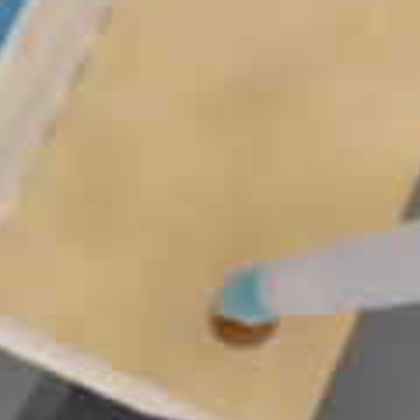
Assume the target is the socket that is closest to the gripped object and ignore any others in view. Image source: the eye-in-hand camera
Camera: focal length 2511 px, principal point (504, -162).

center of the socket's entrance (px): (244, 311)
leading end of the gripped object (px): (223, 299)
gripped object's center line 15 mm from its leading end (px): (297, 284)
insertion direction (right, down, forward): [-0.34, 0.16, 0.93]
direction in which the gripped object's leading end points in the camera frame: [-0.46, 0.23, 0.86]
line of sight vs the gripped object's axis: 22 deg
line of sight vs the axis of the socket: 14 deg

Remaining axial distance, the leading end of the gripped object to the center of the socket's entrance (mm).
Unclear when looking along the axis: probably 2 to 24 mm. A look from the side would settle it.
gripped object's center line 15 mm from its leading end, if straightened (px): (271, 302)
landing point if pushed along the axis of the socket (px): (190, 298)

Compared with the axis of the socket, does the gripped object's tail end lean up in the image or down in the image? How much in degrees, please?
5 deg up

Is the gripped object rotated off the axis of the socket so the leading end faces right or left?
left

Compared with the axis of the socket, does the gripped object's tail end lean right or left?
right

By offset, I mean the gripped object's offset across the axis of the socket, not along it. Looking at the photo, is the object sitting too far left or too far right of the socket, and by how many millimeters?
Too far left, 4.6 mm

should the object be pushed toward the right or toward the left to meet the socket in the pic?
toward the right

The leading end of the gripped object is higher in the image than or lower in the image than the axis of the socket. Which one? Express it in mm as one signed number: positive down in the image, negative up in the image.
-1.2

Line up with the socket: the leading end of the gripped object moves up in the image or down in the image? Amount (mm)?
1.2 mm down
